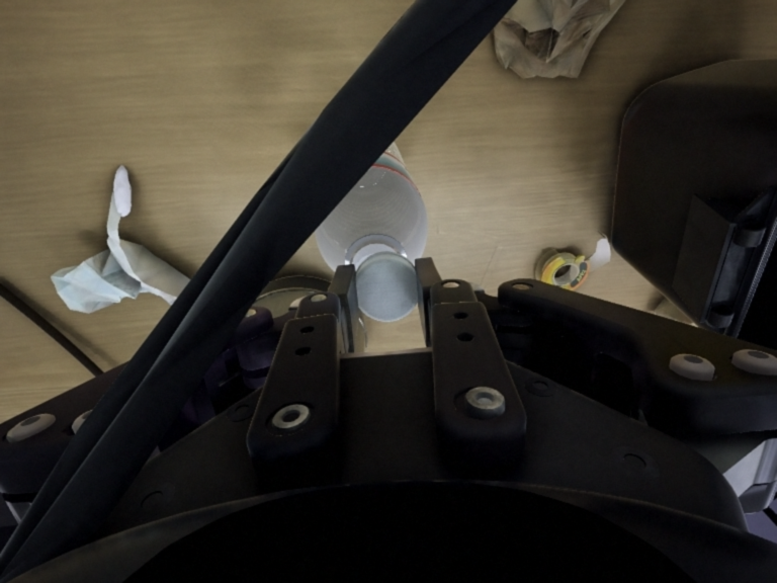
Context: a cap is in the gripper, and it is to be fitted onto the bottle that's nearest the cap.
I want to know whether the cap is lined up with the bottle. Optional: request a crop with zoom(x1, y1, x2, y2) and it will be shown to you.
zoom(330, 210, 450, 330)
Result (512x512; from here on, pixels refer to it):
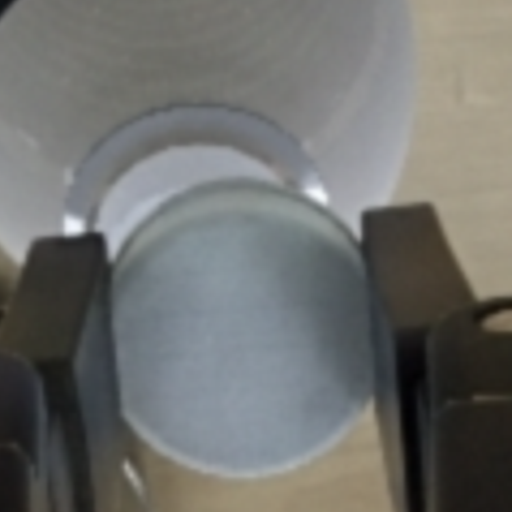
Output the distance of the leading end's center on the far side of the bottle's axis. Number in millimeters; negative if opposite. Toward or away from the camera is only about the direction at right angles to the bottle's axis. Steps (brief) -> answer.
Leading end at [241, 312], bottle at [203, 280]
Gap along the axis ≈ 5.3 mm
Pushed straight on, it lands at [237, 284]
Its miss has a component of 9.4 px away from the camera
Scale that way ≈ 8.14 px/mm
Offset = 9.4 / 8.14 = 1.2 mm
Final answer: 1.2
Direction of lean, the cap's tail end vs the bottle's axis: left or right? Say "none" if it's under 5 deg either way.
none
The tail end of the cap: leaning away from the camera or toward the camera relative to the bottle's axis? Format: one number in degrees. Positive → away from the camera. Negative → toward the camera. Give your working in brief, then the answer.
If it were straight, the cap would be seen about 33° from end-on
It's seen about 18° from end-on
Its tail end leans 33 - 18 = 15° toward the camera, so its leading end points away from the camera
Final answer: -15
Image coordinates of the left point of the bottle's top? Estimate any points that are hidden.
[96, 295]
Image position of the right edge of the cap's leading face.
[379, 294]
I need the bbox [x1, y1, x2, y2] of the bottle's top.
[97, 186, 308, 366]
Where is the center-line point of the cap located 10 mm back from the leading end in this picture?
[242, 345]
